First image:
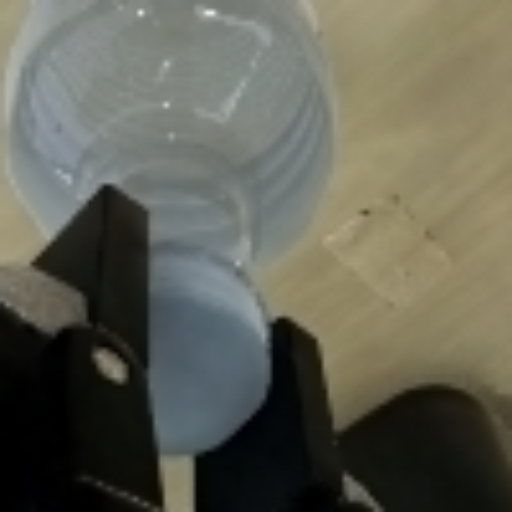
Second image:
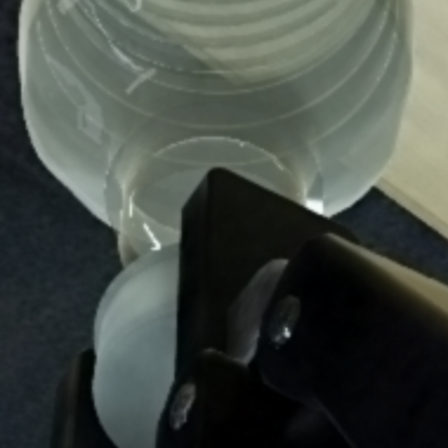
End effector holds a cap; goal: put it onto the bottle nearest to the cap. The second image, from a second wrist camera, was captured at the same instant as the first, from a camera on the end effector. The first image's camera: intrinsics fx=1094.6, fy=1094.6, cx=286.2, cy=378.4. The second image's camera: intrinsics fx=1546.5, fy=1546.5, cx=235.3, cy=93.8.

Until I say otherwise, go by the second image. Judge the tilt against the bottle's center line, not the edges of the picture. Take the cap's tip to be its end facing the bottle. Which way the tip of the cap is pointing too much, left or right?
It points too much to the right.

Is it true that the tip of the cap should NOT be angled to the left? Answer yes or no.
no

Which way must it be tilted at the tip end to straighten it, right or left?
left

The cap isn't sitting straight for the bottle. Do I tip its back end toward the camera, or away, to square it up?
Away

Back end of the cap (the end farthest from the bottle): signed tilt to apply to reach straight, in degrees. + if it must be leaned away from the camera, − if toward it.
2.6°
